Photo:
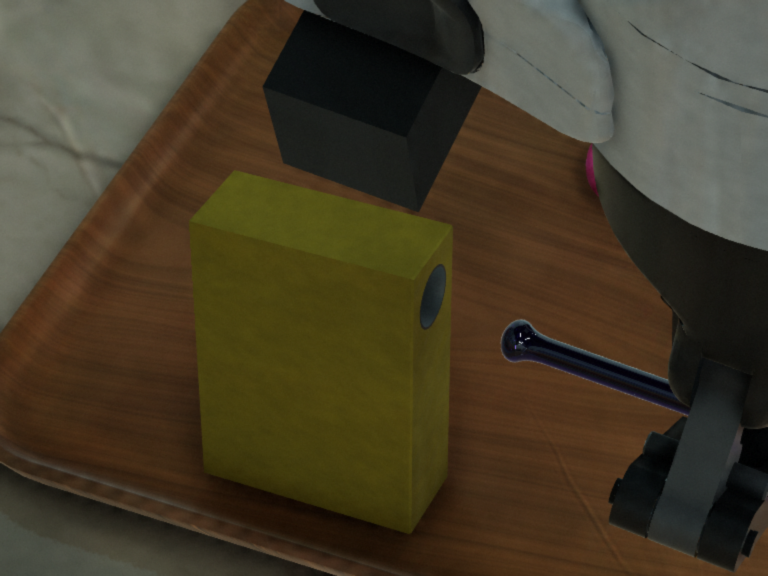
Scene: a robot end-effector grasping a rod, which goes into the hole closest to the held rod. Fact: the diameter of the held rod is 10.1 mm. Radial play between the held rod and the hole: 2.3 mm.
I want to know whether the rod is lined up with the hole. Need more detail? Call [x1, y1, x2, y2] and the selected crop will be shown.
[380, 170, 670, 460]
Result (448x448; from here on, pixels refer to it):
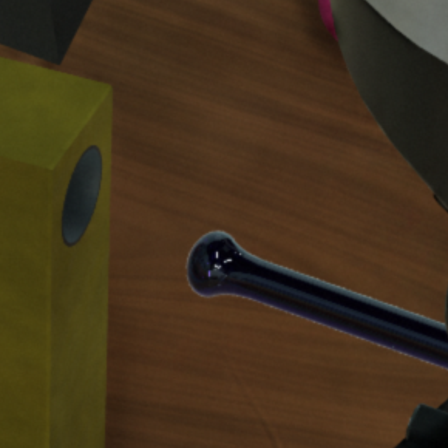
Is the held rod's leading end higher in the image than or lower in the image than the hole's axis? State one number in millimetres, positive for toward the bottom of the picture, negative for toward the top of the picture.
5
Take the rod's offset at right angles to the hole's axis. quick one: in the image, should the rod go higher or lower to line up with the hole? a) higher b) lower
a
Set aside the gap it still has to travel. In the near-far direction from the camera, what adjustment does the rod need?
Move it farther from the camera.
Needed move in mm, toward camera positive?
-2 mm
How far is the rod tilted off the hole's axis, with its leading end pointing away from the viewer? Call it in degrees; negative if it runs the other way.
-1
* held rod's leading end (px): (189, 255)
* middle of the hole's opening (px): (82, 196)
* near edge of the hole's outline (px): (67, 192)
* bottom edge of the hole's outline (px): (69, 243)
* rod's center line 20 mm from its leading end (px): (313, 299)
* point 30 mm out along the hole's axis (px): (267, 244)
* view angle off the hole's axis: 72°
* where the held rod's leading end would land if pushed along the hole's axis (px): (69, 223)
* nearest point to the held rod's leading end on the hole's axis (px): (201, 227)
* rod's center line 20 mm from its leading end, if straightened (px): (315, 289)
